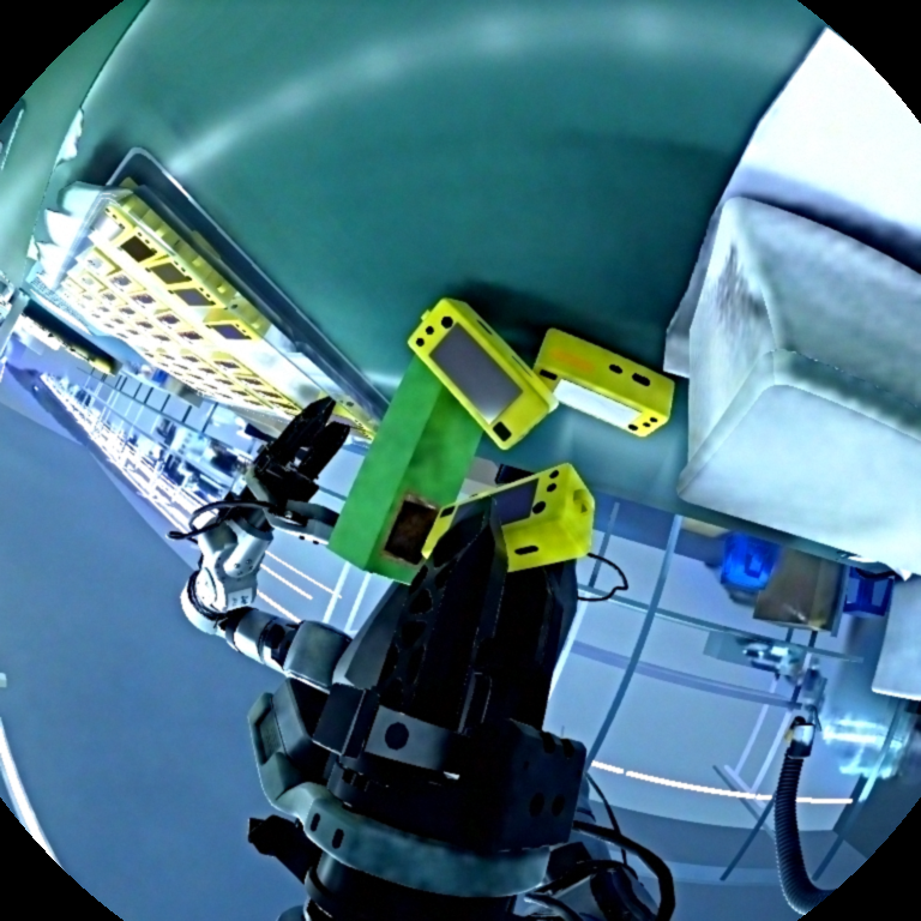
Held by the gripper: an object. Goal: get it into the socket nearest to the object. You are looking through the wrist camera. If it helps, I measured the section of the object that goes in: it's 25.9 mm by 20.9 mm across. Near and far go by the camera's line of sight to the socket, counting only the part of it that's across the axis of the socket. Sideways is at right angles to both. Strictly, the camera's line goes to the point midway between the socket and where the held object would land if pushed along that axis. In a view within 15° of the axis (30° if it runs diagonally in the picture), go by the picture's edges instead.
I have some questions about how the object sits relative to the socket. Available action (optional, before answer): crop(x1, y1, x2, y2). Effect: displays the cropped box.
crop(250, 340, 640, 730)
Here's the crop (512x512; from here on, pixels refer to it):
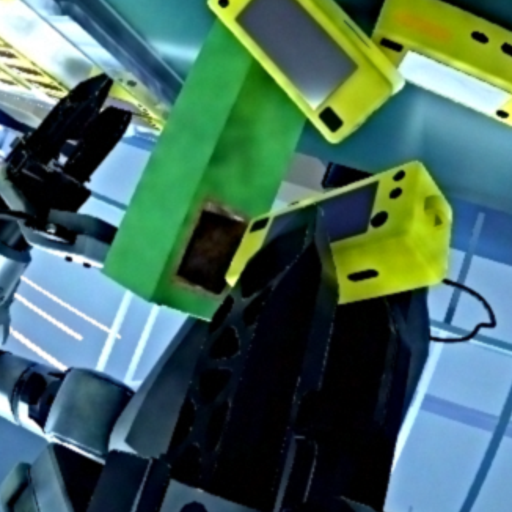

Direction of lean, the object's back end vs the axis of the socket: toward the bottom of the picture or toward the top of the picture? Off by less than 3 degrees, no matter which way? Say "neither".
Up

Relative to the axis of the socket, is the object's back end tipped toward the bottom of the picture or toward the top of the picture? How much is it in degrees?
25 degrees up

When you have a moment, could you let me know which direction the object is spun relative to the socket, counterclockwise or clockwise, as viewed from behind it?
Clockwise

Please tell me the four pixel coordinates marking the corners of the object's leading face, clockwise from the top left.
[250, 217], [287, 257], [263, 319], [221, 280]

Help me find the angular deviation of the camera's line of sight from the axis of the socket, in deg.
42

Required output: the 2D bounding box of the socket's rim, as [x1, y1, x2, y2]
[173, 200, 251, 296]

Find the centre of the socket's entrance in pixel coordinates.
[214, 250]

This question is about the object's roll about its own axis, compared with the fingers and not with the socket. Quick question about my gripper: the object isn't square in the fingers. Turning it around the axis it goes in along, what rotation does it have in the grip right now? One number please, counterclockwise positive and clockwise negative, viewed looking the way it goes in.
-5°

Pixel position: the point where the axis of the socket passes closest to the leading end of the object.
[260, 267]

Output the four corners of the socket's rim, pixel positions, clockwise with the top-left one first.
[206, 200], [251, 224], [221, 296], [173, 279]

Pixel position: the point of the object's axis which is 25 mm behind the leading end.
[320, 251]

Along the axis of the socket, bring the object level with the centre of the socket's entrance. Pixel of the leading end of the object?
[210, 250]

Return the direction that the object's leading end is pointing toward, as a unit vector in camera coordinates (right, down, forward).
[-0.74, 0.32, 0.60]

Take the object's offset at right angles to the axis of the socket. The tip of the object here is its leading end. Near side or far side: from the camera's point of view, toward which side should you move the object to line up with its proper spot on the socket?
Far side

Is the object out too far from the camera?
No

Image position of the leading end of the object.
[256, 267]

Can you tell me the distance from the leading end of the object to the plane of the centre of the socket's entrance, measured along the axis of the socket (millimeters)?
23.1

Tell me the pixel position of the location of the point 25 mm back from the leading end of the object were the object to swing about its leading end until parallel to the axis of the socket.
[318, 290]

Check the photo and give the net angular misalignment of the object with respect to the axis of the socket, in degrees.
25
